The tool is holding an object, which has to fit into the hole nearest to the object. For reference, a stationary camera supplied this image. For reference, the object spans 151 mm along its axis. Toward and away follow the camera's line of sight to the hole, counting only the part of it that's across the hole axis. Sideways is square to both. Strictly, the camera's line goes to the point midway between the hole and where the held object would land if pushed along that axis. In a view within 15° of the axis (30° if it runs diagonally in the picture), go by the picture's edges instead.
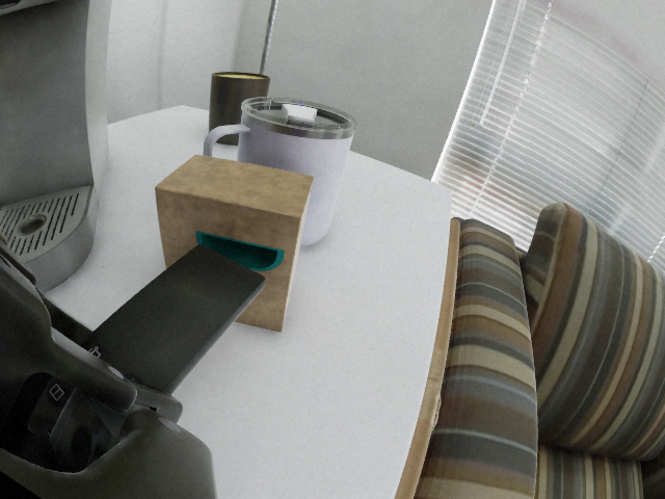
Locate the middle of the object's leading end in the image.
(231, 270)
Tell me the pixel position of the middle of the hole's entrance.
(238, 253)
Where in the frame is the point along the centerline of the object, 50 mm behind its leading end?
(154, 345)
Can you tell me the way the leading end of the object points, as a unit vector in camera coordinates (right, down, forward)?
[0.37, -0.51, 0.78]
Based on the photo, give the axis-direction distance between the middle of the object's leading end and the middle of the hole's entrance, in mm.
12.6 mm
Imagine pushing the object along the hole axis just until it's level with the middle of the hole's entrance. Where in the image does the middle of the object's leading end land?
(239, 253)
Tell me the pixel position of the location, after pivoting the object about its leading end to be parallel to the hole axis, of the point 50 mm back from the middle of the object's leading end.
(190, 362)
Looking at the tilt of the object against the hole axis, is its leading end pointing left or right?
Right
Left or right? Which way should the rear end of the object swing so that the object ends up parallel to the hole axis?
Right
